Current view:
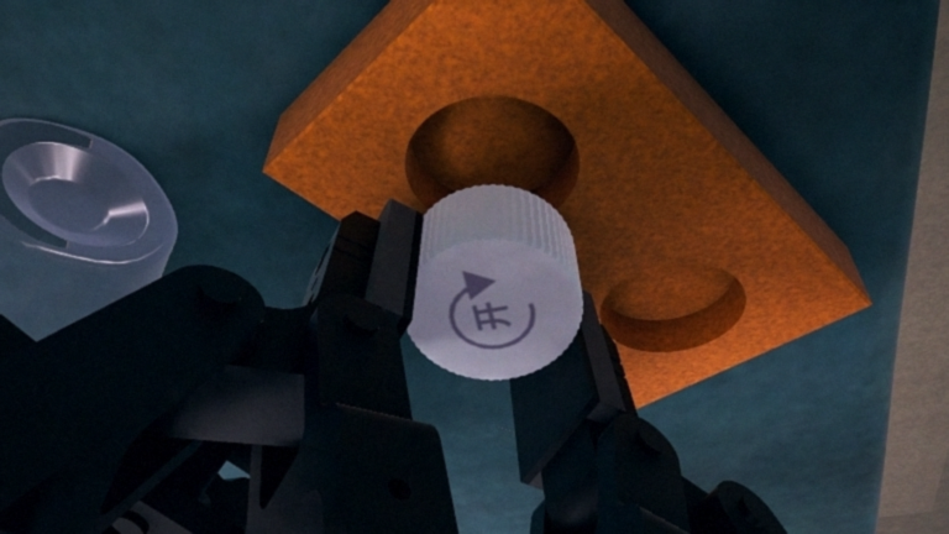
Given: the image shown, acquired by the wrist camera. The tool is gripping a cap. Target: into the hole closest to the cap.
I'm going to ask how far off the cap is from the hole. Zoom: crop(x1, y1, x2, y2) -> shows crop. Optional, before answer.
crop(300, 20, 750, 470)
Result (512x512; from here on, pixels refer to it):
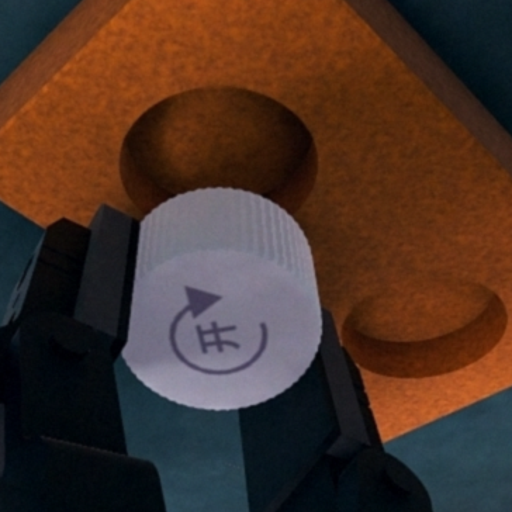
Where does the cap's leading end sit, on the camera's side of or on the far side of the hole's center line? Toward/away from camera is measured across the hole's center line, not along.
far side
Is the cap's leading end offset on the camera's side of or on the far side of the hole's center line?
far side
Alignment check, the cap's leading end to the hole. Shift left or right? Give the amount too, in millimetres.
0.1 mm left
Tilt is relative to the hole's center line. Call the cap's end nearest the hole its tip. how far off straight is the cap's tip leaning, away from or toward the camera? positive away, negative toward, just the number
+14°
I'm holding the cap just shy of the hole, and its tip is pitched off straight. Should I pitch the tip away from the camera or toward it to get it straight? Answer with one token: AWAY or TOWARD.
TOWARD
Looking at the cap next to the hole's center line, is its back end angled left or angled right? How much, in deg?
0 deg
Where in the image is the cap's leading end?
[218, 270]
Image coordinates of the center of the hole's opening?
[218, 170]
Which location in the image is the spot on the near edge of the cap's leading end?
[218, 186]
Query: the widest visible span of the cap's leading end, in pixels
188
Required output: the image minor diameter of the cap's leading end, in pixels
157
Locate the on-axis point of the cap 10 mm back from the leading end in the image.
[218, 304]
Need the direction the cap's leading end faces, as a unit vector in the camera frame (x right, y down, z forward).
[0.02, -0.55, 0.83]
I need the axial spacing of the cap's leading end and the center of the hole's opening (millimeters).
21.2
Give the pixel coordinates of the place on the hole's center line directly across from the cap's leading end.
[217, 253]
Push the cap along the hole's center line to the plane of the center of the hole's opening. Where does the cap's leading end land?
[218, 186]
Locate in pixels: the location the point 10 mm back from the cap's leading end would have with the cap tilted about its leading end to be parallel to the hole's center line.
[218, 315]
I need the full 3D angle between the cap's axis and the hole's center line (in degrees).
14
